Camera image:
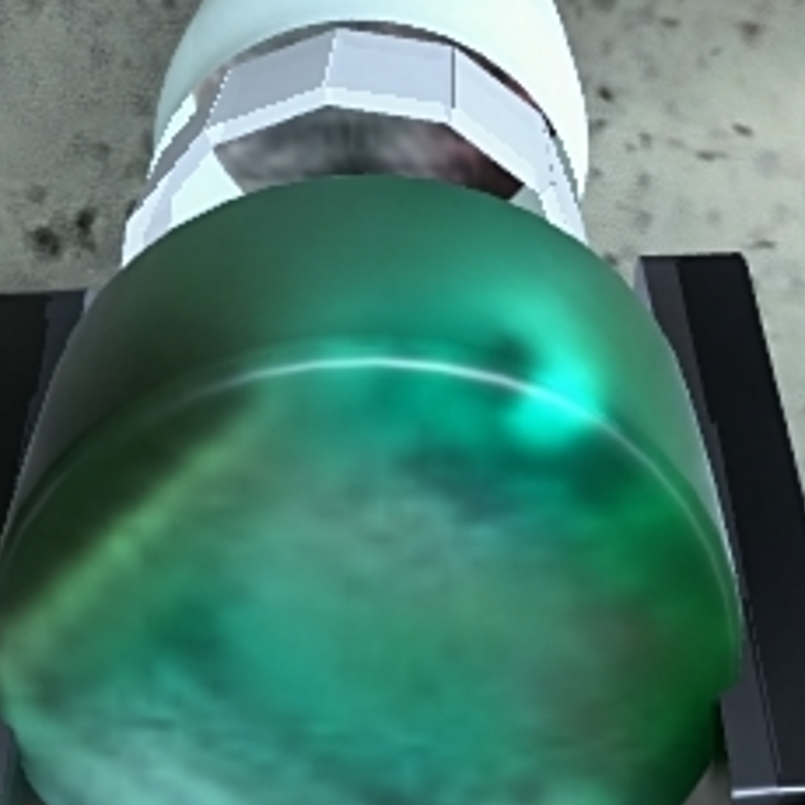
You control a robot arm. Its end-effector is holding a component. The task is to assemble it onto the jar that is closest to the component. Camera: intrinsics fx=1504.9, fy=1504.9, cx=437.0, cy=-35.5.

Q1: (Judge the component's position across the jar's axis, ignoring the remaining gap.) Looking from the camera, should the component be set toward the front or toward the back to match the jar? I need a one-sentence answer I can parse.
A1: It should be set toward the front.

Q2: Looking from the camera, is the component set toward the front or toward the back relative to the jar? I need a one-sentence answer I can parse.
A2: It is set toward the back.

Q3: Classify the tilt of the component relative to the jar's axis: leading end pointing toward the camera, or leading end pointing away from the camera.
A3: Toward

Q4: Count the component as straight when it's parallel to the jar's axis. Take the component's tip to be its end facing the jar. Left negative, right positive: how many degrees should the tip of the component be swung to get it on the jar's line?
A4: 2°

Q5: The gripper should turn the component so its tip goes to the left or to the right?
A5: So the tip goes to the right.

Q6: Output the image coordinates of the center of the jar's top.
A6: [353, 316]

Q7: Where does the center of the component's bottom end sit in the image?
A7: [371, 461]

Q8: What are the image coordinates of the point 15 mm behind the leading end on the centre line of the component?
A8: [366, 644]

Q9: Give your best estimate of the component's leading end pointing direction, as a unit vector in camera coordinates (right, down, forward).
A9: [-0.02, -0.36, 0.93]

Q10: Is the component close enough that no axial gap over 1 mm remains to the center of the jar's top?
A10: No

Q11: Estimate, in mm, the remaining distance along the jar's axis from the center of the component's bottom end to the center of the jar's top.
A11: 17.3 mm

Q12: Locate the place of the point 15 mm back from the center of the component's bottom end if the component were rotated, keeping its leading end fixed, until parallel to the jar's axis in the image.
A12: [358, 619]

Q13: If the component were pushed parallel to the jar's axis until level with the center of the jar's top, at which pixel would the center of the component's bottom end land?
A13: [382, 330]
